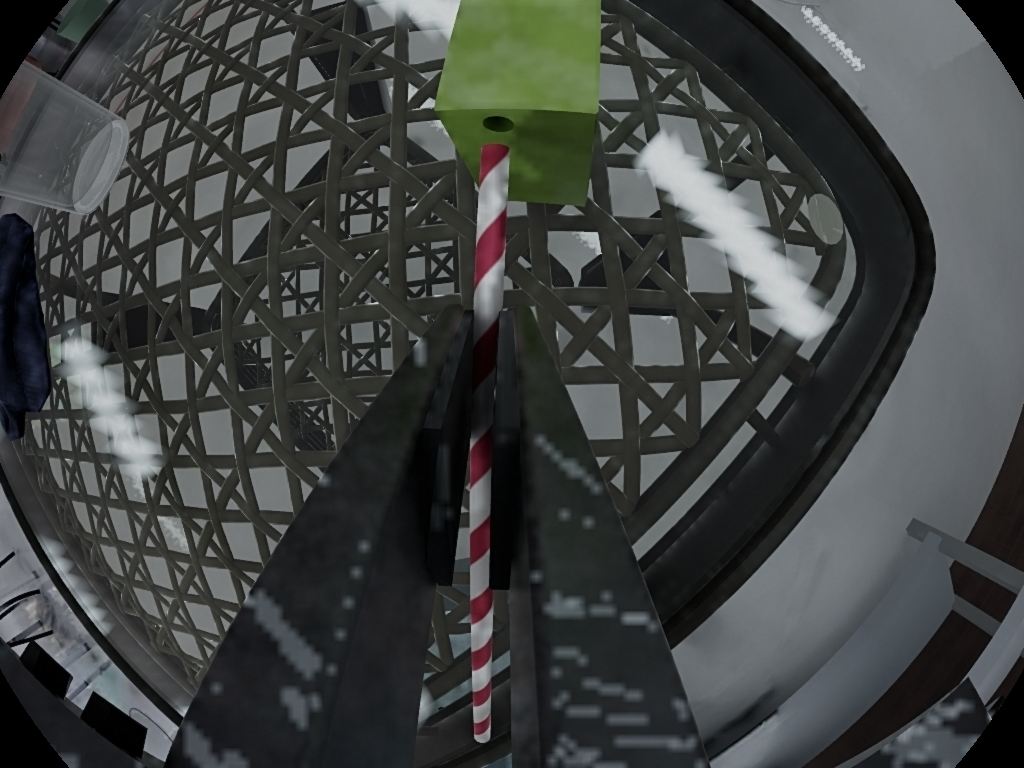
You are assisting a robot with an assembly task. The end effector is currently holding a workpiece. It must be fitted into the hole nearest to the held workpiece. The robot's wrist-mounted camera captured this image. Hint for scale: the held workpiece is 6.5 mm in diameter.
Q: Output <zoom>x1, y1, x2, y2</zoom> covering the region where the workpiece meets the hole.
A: <zoom>410, 80, 580, 250</zoom>
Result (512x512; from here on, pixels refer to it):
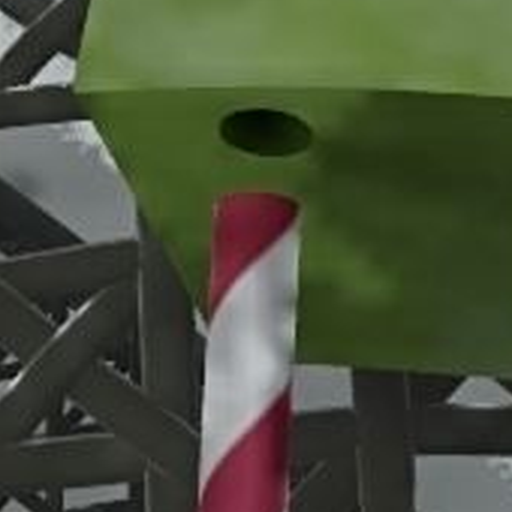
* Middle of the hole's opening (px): (266, 133)
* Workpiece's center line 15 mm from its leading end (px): (248, 388)
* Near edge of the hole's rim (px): (269, 109)
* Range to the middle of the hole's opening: 10.1 cm
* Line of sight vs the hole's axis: 59°
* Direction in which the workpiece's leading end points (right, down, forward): [0.04, -0.98, -0.19]
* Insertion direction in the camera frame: [0.10, -0.99, -0.09]
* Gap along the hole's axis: 6.7 mm
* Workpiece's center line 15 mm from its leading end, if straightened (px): (234, 381)
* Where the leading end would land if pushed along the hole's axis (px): (267, 136)
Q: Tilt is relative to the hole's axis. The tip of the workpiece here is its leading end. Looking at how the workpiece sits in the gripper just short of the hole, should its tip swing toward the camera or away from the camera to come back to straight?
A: Its tip should swing 5° away from the camera.
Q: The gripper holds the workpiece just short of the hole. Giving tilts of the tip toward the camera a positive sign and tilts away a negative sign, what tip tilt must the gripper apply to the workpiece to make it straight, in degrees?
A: -5°
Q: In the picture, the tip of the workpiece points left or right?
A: left
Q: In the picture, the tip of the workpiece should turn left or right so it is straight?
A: right
